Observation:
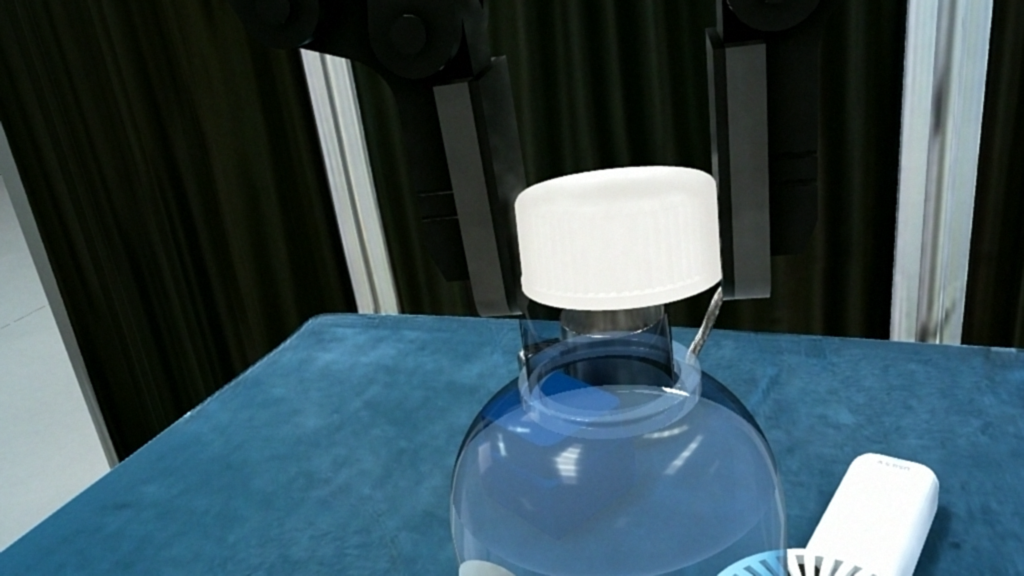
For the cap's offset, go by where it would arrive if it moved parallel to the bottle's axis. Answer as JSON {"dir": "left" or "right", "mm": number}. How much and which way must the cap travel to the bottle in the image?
{"dir": "left", "mm": 3.6}
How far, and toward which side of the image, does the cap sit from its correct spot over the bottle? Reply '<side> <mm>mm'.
right 3.6mm
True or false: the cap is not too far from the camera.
True
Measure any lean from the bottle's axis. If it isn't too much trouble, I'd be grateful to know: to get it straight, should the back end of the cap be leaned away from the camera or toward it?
Toward
